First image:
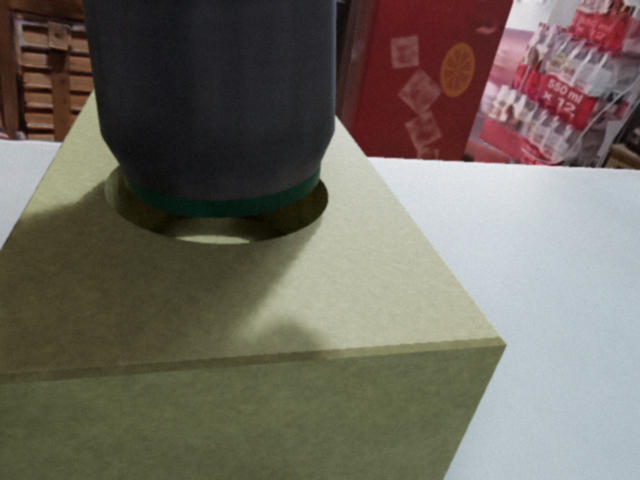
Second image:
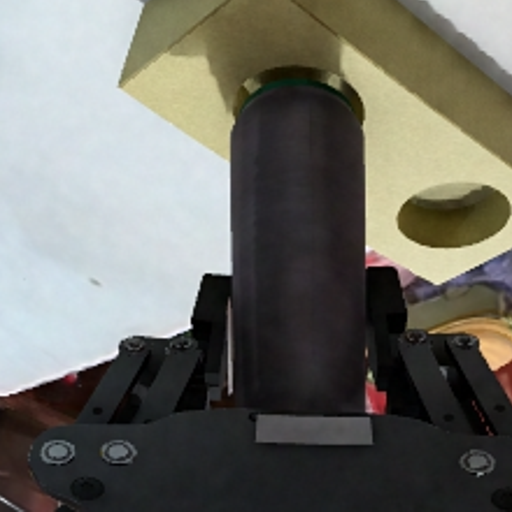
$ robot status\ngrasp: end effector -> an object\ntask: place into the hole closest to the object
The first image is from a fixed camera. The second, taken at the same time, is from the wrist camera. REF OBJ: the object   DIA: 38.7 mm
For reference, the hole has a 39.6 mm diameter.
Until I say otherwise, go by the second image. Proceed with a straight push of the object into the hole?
Not yet. Tilt the object's back end 3 degrees left and 4 degrees away from the camera, pivoting on its leading end. Move the object 0.7 mm towards the camera. Then push it straight in.

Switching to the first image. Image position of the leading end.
(225, 169)

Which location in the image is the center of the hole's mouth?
(222, 184)

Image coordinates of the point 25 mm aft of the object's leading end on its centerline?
(216, 19)

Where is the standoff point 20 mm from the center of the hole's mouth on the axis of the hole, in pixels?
(224, 73)

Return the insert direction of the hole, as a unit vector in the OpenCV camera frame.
[-0.13, 0.84, 0.53]

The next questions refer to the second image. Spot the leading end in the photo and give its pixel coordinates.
(297, 121)

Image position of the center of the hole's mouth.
(298, 113)

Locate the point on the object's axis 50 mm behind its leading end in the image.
(298, 253)

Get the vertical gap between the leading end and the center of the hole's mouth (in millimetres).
2.9 mm

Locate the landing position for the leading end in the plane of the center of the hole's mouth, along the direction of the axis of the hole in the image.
(297, 114)

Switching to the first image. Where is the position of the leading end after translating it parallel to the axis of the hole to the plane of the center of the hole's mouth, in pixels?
(225, 183)

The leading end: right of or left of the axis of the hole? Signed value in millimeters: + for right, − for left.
0.6

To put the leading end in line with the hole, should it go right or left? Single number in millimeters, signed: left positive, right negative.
0.6
